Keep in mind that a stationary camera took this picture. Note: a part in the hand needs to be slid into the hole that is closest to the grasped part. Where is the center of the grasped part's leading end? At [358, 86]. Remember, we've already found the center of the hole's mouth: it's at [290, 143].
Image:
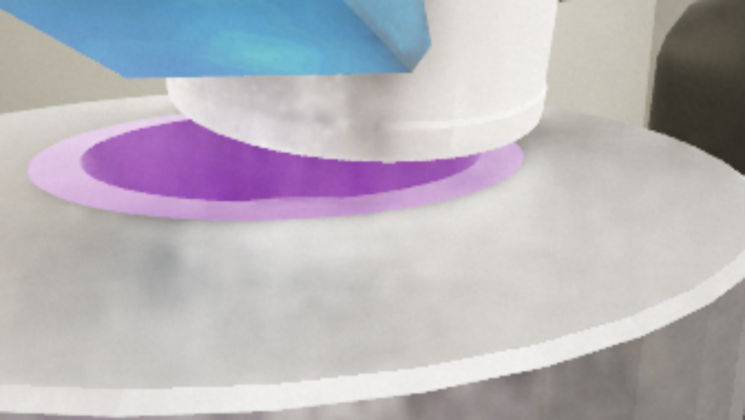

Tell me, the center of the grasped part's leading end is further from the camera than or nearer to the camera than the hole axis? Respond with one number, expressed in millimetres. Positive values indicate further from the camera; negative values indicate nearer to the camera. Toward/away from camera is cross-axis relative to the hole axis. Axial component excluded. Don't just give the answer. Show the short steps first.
Leading end at [358, 86], hole at [290, 143]
Gap along the axis ≈ 7.6 mm
Pushed straight in, it lands at [358, 151]
Its miss has a component of 9.0 px nearer to the camera
Scale that way ≈ 1.88 px/mm
Offset = 9.0 / 1.88 = 4.8 mm
So: -4.8
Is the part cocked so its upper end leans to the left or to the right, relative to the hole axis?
right
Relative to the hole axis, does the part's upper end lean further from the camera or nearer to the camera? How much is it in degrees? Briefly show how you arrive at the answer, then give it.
If it were straight, the part would be seen about 83° from end-on
It's seen about 72° from end-on
Its upper end leans 83 - 72 = 11° nearer to the camera, so its leading end points further from the camera
So: nearer, 11°
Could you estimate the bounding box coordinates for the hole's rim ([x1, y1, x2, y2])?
[81, 111, 481, 201]
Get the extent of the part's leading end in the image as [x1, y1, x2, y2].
[167, 40, 541, 162]
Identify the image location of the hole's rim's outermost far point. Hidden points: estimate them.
[297, 111]
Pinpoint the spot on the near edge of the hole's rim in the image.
[277, 201]
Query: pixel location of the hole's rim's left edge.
[92, 146]
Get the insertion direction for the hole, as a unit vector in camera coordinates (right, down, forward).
[-0.01, 0.98, 0.22]
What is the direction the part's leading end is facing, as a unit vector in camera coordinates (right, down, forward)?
[-0.08, 0.92, 0.39]
